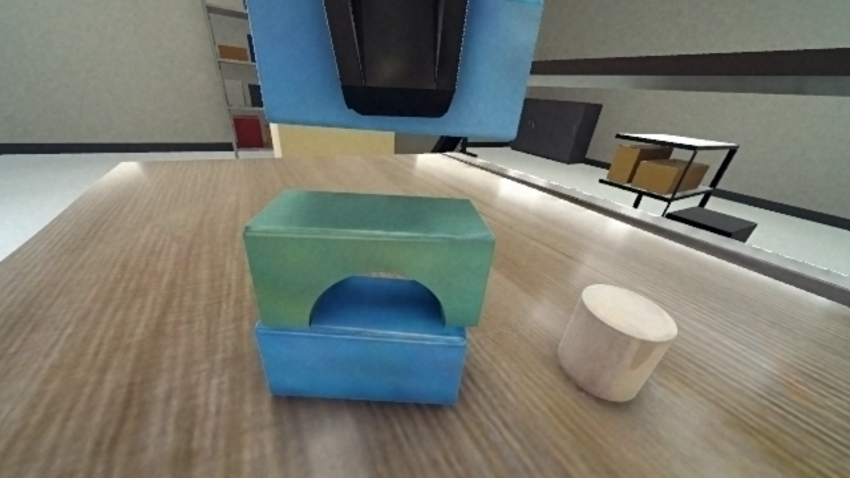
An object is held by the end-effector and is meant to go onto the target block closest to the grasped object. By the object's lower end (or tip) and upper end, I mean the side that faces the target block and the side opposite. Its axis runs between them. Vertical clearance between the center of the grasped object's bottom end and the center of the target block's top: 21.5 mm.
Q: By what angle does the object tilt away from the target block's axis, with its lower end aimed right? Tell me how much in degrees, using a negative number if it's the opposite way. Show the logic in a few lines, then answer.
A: Lower end at [396, 126]
10 mm back along its center line: [397, 87]
If it were straight, that would be at [397, 87]
The difference has a component of 0.2 px left
At about 3.65 px/mm, that's 0.2 / 3.65 = 0.1 mm
Its upper end leans asin(0.1 / 10) = 1° that way, so its lower end points right
Answer: 1
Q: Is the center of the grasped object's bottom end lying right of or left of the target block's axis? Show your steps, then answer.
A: Lower end at [396, 126], target block at [378, 209]
Gap along the axis ≈ 21.5 mm
Pushed straight on, it lands at [393, 196]
Its miss has a component of 15.1 px right
Scale that way ≈ 3.29 px/mm
Offset = 15.1 / 3.29 = 4.6 mm
Answer: Right
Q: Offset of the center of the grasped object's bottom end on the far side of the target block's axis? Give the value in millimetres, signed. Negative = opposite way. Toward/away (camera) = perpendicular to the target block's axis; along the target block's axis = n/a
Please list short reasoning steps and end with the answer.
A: Lower end at [396, 126], target block at [378, 209]
Gap along the axis ≈ 21.5 mm
Pushed straight on, it lands at [393, 196]
Its miss has a component of 14.1 px away from the camera
Scale that way ≈ 1.14 px/mm
Offset = 14.1 / 1.14 = 12.4 mm
Answer: 12.4
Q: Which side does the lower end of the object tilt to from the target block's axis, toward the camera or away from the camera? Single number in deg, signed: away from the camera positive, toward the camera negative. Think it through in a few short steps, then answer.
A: If it were straight, the object would be seen about 84° from end-on
It's seen about 84° from end-on
Its upper end leans 84 - 84 = 0°
Answer: 0
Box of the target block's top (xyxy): [236, 187, 499, 238]
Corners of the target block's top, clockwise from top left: [236, 228], [284, 187], [471, 197], [499, 238]
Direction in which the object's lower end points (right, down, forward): [-0.08, 0.88, 0.46]
